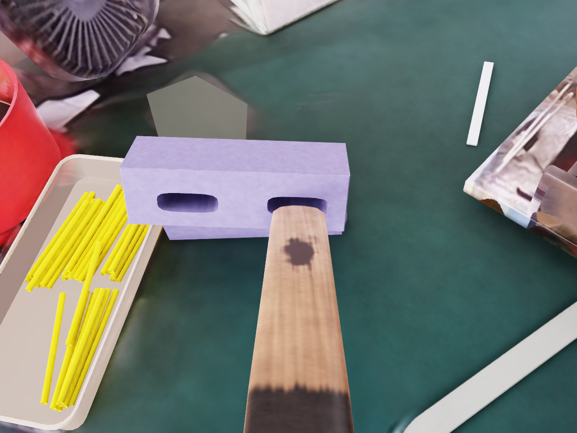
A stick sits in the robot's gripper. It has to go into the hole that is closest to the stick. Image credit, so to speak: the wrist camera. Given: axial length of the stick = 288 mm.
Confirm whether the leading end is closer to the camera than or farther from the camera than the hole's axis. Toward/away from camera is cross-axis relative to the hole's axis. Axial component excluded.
Closer

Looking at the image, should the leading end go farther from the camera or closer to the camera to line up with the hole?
Farther

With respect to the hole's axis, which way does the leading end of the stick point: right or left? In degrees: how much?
0°

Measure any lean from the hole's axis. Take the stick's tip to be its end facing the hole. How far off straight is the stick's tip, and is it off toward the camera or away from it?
5°, away from the camera

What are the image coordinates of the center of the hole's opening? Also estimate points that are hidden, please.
[297, 206]

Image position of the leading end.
[298, 207]

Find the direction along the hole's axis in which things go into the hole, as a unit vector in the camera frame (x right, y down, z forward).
[0.02, -0.56, 0.83]

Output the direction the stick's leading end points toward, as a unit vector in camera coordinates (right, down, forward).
[0.02, -0.48, 0.88]

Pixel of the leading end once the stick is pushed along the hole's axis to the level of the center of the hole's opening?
[298, 198]

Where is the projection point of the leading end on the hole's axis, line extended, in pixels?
[297, 215]

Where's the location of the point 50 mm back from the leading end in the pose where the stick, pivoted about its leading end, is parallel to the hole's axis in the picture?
[298, 284]

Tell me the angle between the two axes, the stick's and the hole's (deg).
5°
